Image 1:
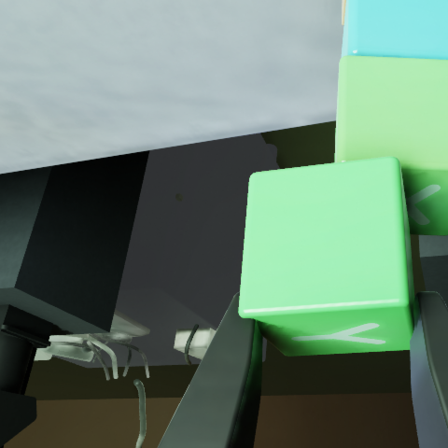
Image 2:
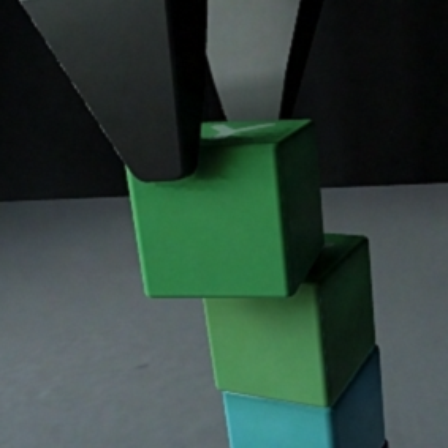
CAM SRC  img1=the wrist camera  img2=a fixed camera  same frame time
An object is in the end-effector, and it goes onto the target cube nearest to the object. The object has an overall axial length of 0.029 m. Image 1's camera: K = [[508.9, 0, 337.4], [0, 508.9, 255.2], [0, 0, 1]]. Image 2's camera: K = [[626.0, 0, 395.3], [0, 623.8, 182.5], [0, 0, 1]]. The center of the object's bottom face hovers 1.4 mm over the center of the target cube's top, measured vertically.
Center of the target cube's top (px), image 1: (400, 205)
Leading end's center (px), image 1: (336, 201)
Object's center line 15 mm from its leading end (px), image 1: (336, 266)
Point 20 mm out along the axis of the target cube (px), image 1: (404, 289)
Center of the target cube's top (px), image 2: (288, 252)
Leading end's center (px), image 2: (243, 270)
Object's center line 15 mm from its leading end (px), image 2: (235, 201)
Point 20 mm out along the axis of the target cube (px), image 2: (279, 167)
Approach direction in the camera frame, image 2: [0.05, 0.96, 0.27]
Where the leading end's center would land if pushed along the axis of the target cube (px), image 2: (244, 276)
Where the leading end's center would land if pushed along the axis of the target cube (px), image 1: (336, 195)
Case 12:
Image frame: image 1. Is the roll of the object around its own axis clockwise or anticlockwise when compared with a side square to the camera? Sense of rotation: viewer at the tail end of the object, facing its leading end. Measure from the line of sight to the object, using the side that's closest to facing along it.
Anticlockwise
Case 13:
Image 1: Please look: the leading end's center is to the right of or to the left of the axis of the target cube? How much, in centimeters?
1.40 cm left
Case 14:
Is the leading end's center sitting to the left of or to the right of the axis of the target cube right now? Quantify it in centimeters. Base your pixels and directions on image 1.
1.40 cm left
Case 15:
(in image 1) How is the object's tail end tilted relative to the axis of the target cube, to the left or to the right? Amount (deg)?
1 degree right
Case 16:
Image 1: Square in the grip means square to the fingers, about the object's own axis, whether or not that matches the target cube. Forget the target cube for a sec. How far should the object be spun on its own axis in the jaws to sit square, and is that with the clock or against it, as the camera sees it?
13 degrees with the clock
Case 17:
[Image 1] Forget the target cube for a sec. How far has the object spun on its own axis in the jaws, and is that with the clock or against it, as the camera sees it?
13 degrees against the clock
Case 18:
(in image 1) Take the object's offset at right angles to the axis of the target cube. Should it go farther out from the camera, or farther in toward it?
Farther out from the camera, 4.2 mm.
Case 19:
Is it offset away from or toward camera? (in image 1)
Toward
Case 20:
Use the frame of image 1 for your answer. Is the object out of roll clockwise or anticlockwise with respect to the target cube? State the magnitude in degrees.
13 degrees anticlockwise
